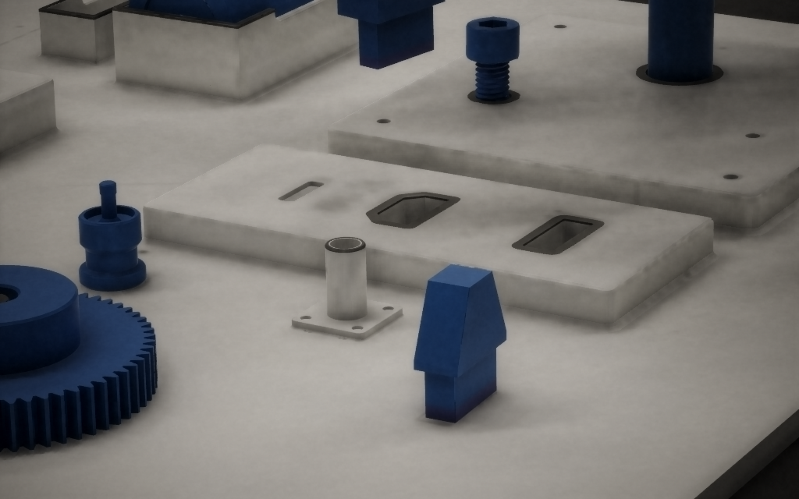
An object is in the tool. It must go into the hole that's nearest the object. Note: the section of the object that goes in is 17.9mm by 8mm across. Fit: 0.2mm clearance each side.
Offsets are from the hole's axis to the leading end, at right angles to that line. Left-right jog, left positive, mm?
-2.9 mm
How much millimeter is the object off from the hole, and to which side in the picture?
2.9 mm to the left
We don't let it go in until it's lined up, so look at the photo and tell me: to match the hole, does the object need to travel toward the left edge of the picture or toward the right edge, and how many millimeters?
Toward the right edge, 2.9 mm
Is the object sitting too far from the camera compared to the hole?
Yes
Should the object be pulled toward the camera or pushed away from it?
pulled
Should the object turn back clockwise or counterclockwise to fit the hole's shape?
counterclockwise
